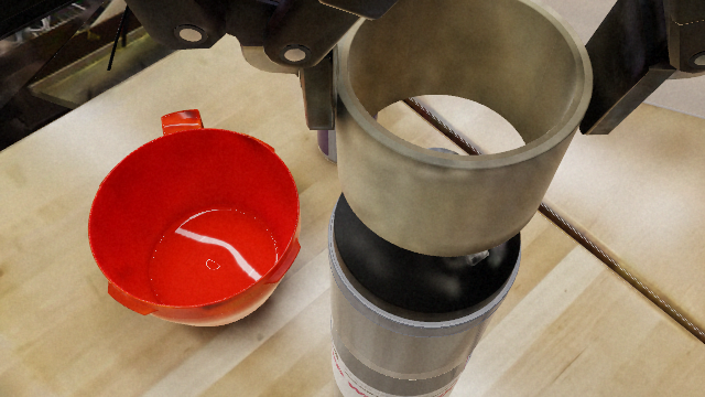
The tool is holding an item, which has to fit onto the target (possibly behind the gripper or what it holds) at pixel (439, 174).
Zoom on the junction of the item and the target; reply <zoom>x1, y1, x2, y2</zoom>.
<zoom>350, 0, 650, 300</zoom>
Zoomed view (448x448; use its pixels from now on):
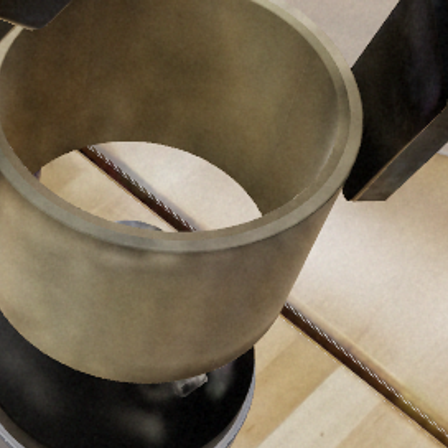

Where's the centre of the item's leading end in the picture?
[135, 245]

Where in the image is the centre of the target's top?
[133, 261]

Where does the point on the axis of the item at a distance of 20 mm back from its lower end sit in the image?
[146, 186]

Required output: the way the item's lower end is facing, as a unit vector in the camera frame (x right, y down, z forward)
[0.02, 0.51, 0.86]

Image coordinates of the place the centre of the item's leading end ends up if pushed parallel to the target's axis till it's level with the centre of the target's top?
[131, 258]

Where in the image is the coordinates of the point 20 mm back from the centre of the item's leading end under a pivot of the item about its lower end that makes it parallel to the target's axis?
[150, 185]

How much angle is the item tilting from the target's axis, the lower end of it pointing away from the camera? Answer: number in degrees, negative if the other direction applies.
1.5

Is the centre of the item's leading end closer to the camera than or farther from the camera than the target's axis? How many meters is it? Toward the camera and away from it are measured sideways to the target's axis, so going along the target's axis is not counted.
0.0005 m farther

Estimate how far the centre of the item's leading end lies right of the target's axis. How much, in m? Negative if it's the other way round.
-0.0004
